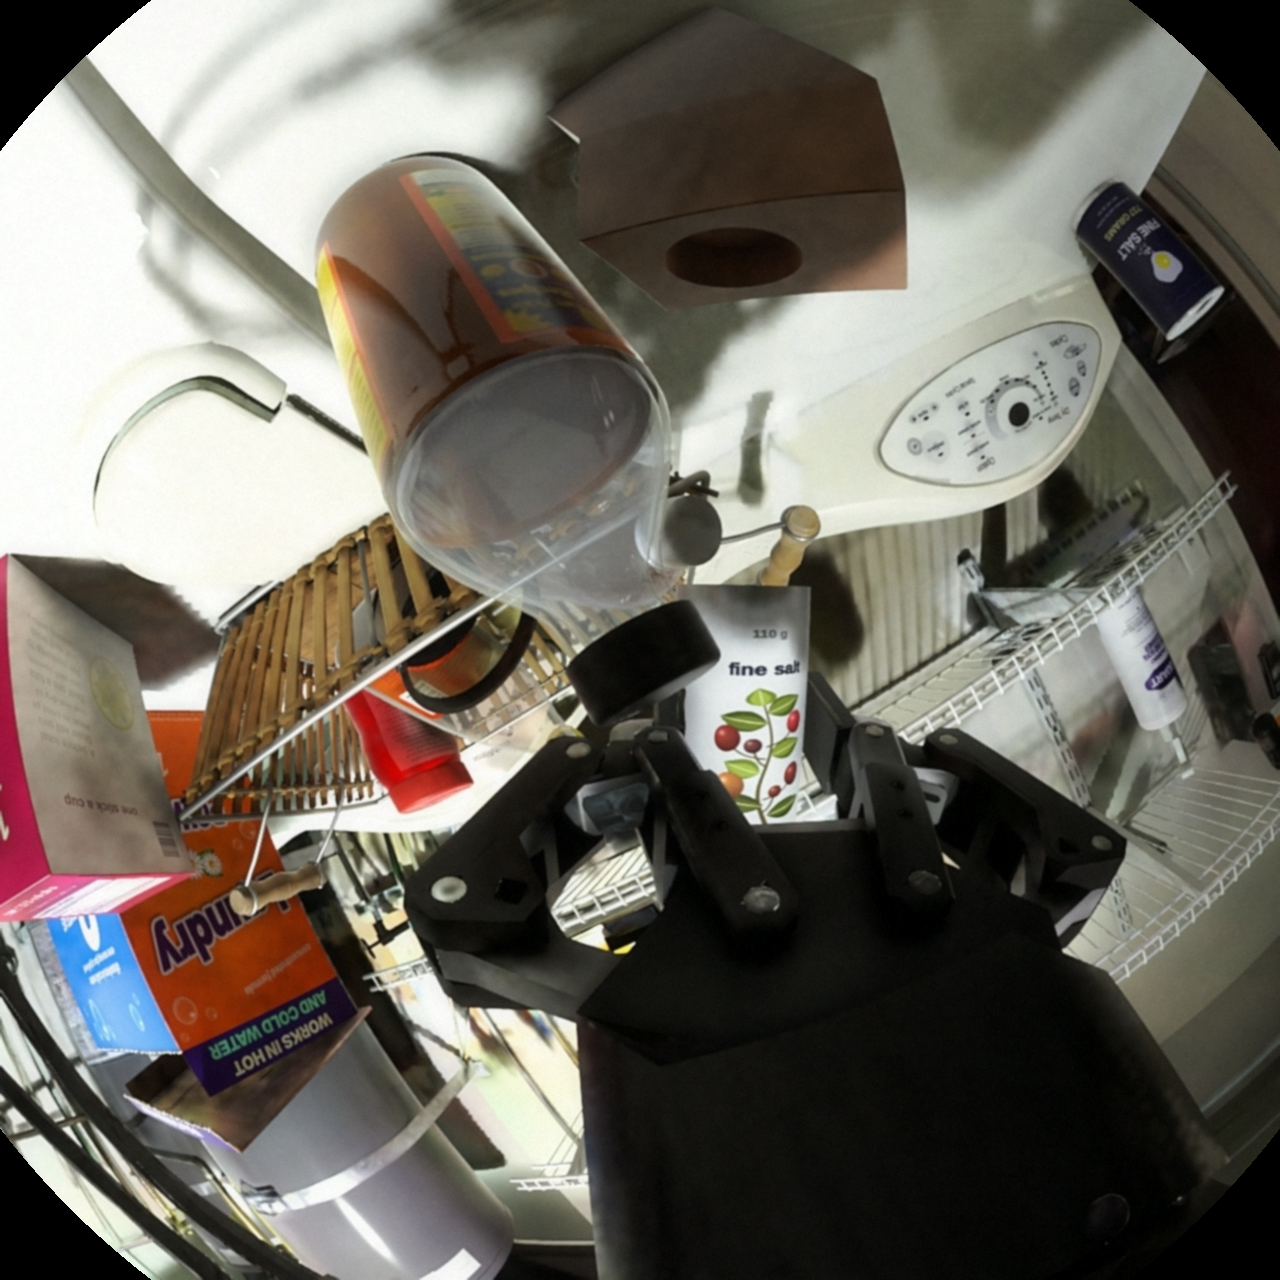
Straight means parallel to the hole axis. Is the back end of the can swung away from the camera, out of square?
No
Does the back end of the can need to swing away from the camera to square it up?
Yes
